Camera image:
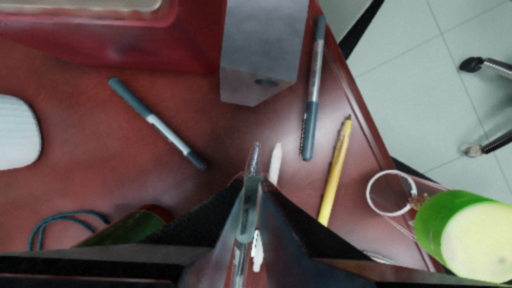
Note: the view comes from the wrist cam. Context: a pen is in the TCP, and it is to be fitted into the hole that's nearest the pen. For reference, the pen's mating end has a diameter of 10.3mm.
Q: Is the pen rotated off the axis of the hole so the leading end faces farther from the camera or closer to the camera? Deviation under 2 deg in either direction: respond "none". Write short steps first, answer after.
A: If it were straight, the pen would be seen about 94° from end-on
It's seen about 100° from end-on
Its tail end leans 100 - 94 = 6° farther from the camera, so its leading end points closer to the camera
=> closer

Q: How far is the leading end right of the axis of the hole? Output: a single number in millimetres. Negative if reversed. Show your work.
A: Leading end at (257, 142), hole at (266, 83)
Gap along the axis ≈ 29.2 mm
Pushed straight in, it lands at (265, 83)
Its miss has a component of 0.7 px left
Scale that way ≈ 2.04 px/mm
Offset = 0.7 / 2.04 = 0.3 mm
=> -0.3

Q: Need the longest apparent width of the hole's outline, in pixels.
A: 25

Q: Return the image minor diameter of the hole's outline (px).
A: 7

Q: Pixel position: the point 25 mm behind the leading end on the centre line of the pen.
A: (251, 187)

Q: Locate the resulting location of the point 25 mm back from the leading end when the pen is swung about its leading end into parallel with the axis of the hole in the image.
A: (250, 189)

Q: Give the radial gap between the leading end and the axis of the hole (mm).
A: 0.3
